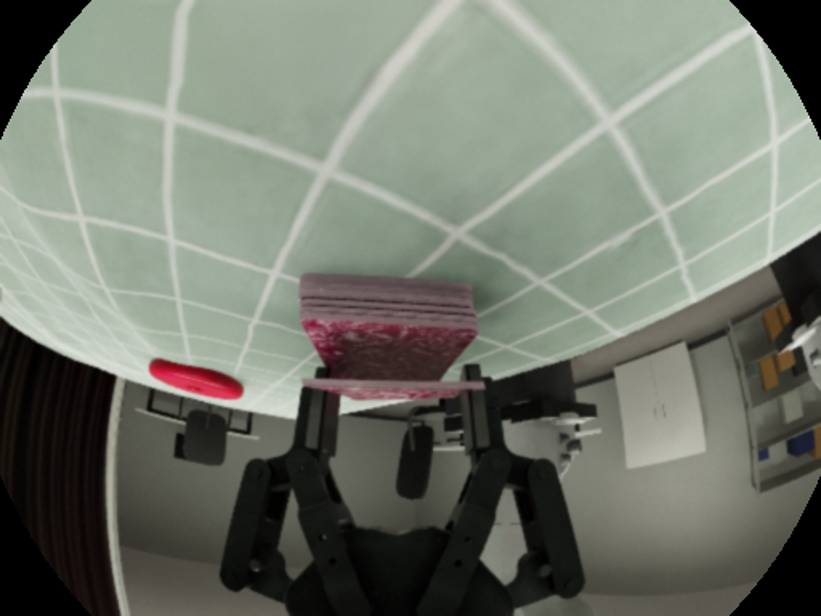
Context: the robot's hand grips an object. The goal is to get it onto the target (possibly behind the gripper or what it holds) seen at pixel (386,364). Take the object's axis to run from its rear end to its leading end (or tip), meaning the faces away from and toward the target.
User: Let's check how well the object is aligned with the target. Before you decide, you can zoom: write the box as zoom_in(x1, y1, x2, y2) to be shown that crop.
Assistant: zoom_in(190, 150, 590, 550)
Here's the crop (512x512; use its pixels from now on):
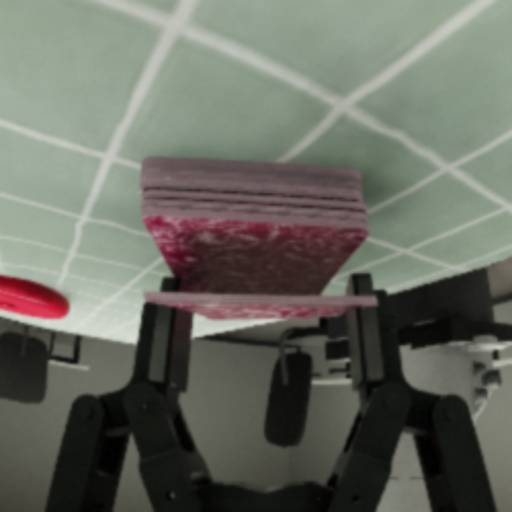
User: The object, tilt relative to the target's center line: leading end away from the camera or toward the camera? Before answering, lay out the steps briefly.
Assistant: If it were straight, the object would be seen about 78° from end-on
It's seen about 86° from end-on
Its rear end leans 86 - 78 = 8° away from the camera, so its leading end points toward the camera
Answer: Toward
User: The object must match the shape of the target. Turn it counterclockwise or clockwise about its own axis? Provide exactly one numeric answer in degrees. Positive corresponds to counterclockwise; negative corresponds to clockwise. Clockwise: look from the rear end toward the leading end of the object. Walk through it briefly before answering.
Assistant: Across its leading end, its midline runs from [184, 303] to [351, 302]
Matched to the target, that would run from [182, 302] to [349, 302]
So it's rolled about 7° counterclockwise
Answer: -7
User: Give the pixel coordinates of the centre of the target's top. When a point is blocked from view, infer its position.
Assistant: [251, 273]
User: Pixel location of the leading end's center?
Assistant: [267, 304]
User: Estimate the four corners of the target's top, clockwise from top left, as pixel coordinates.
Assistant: [136, 213], [375, 224], [314, 303], [184, 298]
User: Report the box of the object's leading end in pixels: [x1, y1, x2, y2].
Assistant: [143, 288, 364, 311]
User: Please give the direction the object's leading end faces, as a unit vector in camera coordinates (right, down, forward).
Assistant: [-0.01, -0.94, 0.33]
